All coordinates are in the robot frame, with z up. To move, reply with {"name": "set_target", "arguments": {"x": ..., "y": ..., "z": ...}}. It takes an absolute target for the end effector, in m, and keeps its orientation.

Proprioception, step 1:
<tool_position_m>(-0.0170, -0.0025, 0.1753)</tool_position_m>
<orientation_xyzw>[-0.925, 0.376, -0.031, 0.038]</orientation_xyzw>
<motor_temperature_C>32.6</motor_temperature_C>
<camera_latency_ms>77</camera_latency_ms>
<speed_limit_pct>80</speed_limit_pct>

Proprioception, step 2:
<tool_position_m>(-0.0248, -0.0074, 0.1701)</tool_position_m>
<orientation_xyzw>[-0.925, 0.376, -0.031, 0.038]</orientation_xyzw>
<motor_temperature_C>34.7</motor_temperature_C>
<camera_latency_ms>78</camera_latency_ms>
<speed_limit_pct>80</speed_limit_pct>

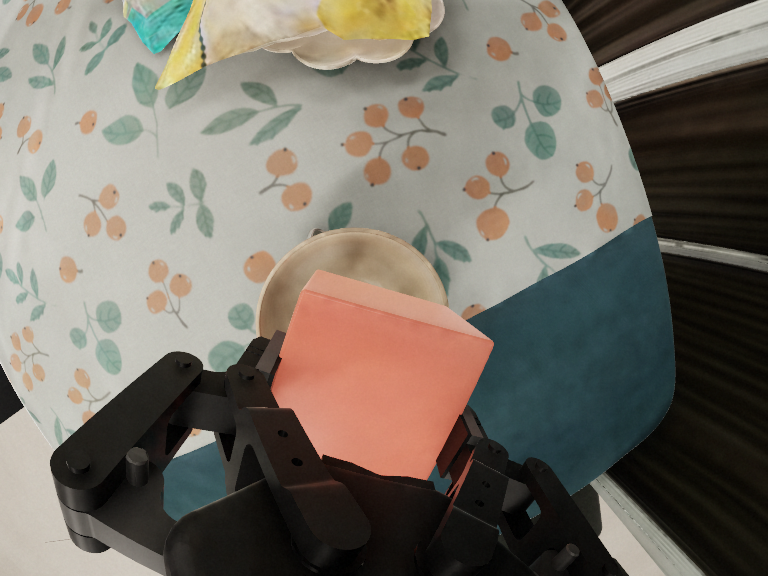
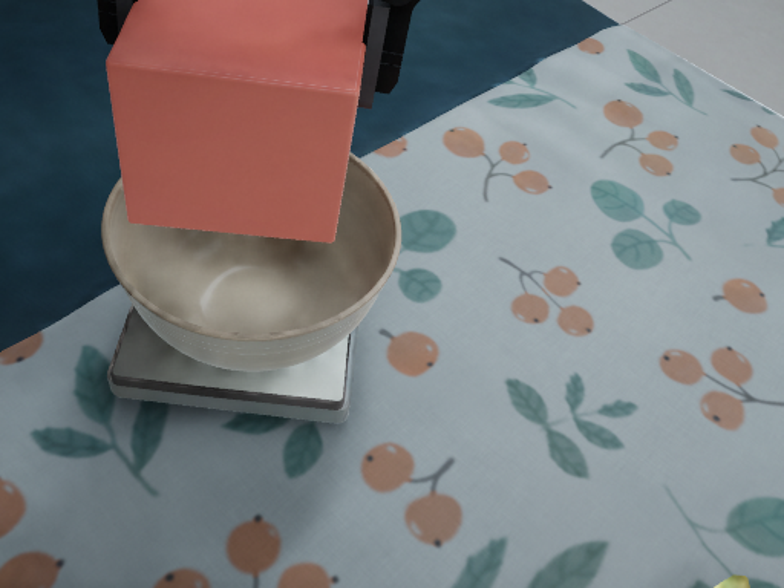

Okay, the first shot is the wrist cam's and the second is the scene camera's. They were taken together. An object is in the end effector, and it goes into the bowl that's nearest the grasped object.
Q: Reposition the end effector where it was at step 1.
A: {"name": "set_target", "arguments": {"x": -0.0170, "y": -0.0025, "z": 0.1753}}
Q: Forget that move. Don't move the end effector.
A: {"name": "set_target", "arguments": {"x": -0.0248, "y": -0.0074, "z": 0.1701}}
